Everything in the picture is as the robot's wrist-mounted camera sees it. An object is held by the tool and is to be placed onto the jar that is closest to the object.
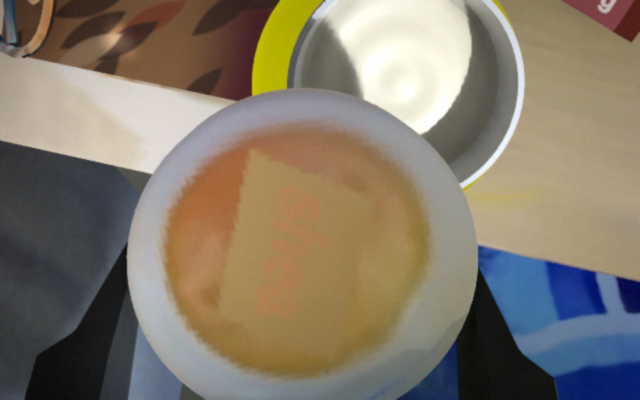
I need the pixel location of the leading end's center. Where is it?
(303, 247)
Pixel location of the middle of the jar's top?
(404, 91)
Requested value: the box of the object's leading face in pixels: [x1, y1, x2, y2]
[143, 88, 458, 387]
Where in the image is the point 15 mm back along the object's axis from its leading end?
(304, 272)
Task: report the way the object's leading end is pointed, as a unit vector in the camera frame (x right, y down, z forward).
[-0.04, -0.25, 0.97]
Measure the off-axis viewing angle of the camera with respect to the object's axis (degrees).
18.7°
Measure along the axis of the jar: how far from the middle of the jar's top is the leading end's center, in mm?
Unclear when looking along the axis: roughly 35 to 53 mm. A side view would help.
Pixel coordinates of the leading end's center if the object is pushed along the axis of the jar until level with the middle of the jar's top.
(315, 201)
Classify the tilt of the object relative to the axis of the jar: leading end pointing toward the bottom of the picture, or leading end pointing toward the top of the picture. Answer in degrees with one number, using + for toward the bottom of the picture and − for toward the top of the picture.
+1.3
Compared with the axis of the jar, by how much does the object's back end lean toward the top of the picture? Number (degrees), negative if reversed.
+1.3
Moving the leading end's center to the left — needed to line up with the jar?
No
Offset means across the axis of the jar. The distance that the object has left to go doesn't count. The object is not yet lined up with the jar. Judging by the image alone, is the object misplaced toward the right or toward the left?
Toward the left
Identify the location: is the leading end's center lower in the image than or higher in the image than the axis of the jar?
Lower
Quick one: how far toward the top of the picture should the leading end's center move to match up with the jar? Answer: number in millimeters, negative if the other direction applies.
+30.2
